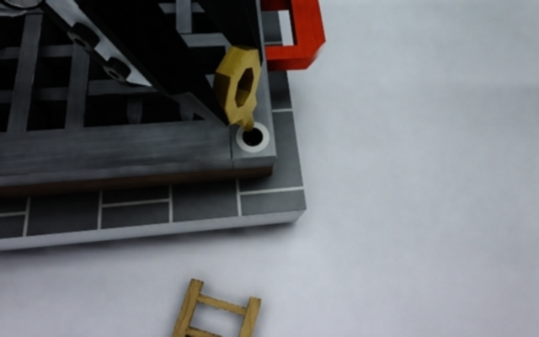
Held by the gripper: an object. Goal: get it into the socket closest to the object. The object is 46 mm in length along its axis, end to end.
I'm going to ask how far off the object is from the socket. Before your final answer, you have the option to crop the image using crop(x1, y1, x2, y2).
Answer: crop(200, 50, 300, 150)
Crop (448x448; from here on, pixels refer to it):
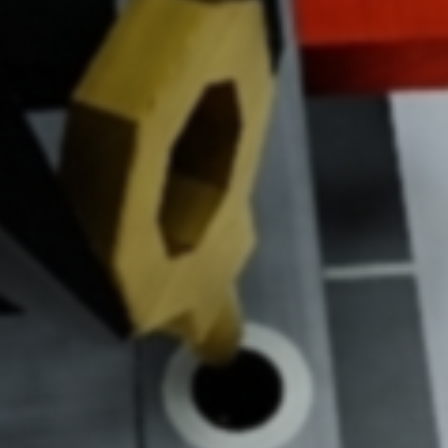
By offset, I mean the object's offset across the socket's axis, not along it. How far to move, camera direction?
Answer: 3.4 mm toward the camera.
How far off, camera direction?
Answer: 3.4 mm too far from the camera.
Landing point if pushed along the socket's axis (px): (218, 358)
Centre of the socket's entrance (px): (237, 389)
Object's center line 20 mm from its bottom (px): (190, 243)
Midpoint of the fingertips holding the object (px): (168, 207)
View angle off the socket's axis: 24 deg
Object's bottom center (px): (218, 351)
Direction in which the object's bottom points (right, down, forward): [0.06, 0.36, 0.93]
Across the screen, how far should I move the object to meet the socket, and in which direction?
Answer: 1.9 mm to the right
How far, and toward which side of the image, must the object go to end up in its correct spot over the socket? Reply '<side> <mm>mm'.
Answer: right 1.9mm
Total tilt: 7 deg
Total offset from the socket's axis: 3.9 mm
